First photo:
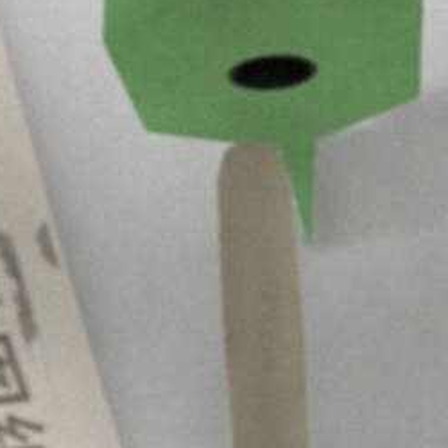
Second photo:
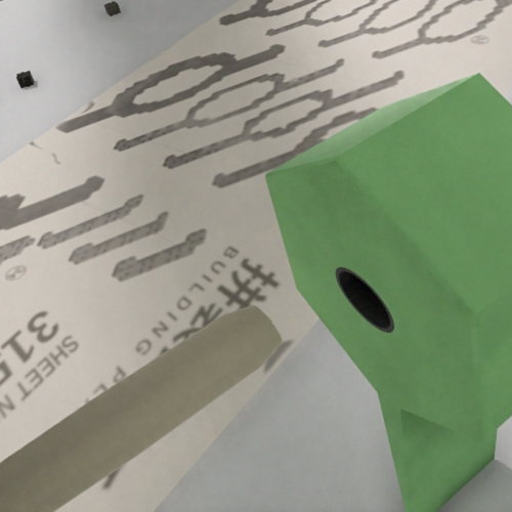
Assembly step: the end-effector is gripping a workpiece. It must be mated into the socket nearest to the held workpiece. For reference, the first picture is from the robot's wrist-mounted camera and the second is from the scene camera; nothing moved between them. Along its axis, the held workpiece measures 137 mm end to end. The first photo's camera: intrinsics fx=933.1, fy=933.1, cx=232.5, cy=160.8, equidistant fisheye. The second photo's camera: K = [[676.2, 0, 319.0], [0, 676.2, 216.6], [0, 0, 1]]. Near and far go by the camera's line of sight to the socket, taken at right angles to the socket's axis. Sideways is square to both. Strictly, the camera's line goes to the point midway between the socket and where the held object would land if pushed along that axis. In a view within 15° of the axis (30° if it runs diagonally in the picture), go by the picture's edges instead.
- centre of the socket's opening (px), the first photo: (272, 73)
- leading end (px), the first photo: (250, 145)
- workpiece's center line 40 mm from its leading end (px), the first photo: (268, 393)
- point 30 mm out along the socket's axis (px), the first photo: (287, 235)
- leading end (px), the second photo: (271, 320)
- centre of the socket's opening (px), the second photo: (363, 299)
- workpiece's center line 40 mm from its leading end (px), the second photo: (44, 475)
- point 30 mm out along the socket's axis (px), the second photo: (217, 403)
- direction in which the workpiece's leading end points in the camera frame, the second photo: [0.78, -0.50, 0.38]
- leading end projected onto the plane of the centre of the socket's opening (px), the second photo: (344, 270)
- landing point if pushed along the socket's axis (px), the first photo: (244, 63)
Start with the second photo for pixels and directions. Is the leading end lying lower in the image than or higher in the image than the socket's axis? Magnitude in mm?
higher, 5.9 mm
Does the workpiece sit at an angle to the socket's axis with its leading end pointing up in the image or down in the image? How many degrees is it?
0°
